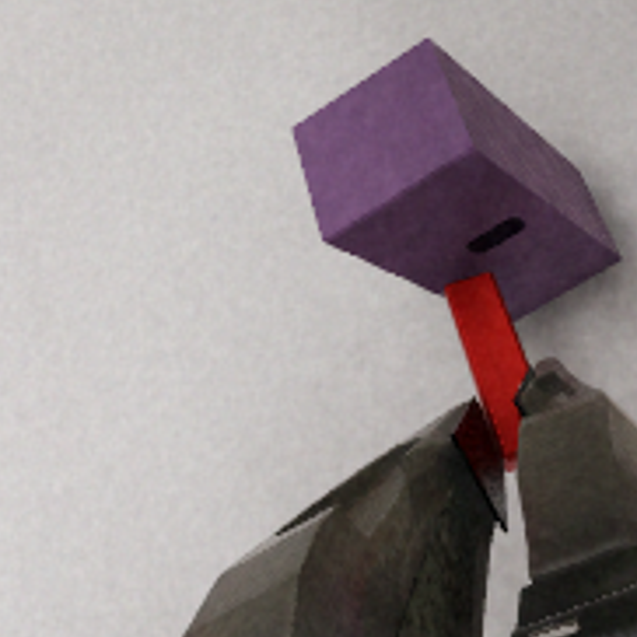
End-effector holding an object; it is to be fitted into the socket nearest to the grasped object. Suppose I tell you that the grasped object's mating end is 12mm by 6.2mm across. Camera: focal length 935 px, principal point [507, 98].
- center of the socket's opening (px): [496, 235]
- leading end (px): [467, 278]
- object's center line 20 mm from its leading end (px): [495, 359]
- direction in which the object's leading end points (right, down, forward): [-0.33, -0.76, 0.56]
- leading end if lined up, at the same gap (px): [501, 247]
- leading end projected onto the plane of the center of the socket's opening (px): [463, 267]

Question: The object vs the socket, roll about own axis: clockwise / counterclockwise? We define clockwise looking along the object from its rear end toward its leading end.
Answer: clockwise

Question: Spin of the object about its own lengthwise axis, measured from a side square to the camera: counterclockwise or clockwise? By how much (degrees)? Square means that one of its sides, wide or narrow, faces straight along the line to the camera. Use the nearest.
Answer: Can't tell exactly from this view: somewhere between 27° clockwise and 4° counterclockwise. I'd look again from closer, or from another side.

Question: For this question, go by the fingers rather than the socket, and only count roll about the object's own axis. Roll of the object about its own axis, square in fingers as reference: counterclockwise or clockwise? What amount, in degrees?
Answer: Hard to tell from this view: probably between 27° clockwise and 4° counterclockwise. A closer look or another angle would help.

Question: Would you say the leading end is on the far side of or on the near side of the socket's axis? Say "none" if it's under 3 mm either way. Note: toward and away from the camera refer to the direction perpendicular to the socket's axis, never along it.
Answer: far side

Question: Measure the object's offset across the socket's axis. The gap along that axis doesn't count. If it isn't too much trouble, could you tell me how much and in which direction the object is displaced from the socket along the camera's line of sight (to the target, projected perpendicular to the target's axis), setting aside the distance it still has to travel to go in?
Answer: 8.3 mm away from the camera
